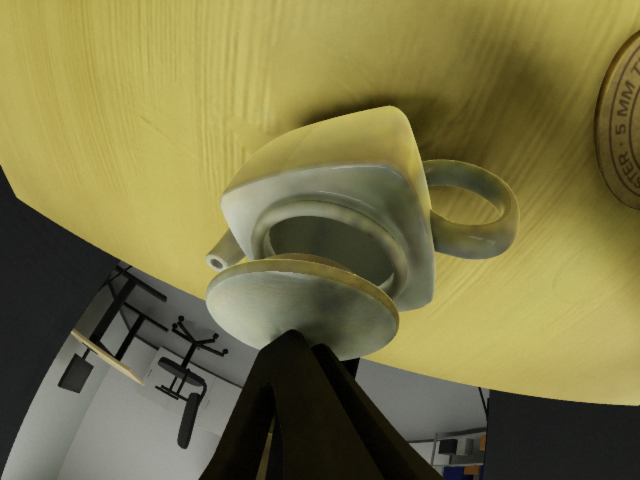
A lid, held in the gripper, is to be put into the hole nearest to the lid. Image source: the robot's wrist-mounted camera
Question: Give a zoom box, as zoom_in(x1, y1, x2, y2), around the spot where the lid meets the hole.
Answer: zoom_in(220, 150, 460, 390)
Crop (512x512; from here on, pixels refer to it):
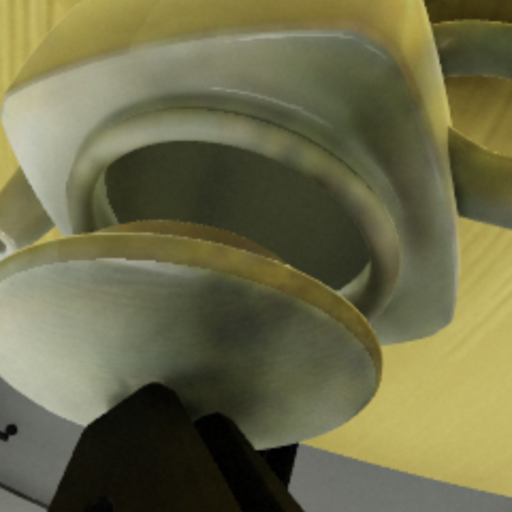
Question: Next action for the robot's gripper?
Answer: Swing the lid's rear end 9 deg to the left, pivoting on its leading end. Move the lid 3.2 mm to the right and 7.6 mm toward the viewer. Then slide it straight in.
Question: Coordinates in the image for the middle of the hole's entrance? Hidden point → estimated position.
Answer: (221, 259)
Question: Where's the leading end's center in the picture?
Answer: (182, 300)
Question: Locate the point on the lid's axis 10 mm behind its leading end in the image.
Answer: (172, 362)
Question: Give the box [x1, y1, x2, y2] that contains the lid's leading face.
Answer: [58, 217, 311, 361]
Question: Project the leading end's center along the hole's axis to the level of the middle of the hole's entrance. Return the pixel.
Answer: (190, 280)
